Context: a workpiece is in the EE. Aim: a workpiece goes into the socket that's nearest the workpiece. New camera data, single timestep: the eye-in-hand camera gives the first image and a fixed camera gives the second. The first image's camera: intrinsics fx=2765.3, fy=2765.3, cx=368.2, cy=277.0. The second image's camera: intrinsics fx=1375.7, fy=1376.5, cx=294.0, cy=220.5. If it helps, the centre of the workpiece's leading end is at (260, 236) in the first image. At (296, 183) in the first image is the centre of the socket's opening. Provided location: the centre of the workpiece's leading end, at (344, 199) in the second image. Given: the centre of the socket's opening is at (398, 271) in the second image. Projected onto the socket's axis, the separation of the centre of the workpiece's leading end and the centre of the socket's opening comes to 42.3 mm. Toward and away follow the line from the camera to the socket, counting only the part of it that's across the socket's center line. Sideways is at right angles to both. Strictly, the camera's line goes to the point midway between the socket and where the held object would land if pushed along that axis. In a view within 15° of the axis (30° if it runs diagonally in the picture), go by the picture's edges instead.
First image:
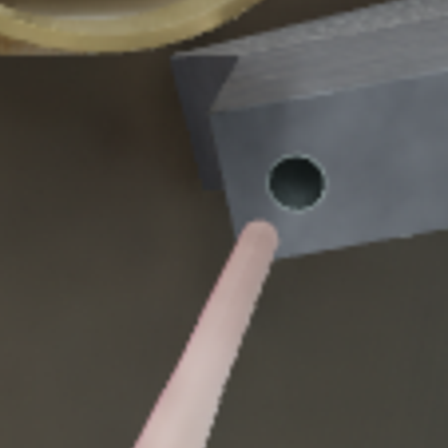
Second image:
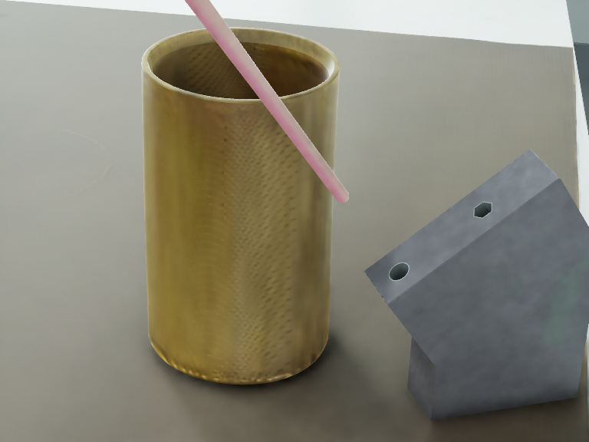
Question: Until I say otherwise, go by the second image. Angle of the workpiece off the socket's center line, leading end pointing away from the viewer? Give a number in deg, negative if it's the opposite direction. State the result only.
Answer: -1
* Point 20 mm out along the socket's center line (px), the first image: (283, 217)
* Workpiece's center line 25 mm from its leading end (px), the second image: (312, 155)

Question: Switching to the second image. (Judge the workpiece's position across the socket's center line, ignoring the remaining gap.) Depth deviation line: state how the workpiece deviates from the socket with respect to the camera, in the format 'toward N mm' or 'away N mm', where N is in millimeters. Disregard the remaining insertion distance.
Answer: away 3 mm
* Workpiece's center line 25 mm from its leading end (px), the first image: (239, 285)
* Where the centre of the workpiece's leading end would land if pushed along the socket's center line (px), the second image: (395, 267)
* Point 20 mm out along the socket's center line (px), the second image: (375, 240)
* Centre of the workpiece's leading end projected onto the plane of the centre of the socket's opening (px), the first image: (291, 162)
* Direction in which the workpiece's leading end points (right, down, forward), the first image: [0.07, -0.27, 0.96]
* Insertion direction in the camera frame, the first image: [0.07, -0.28, 0.96]
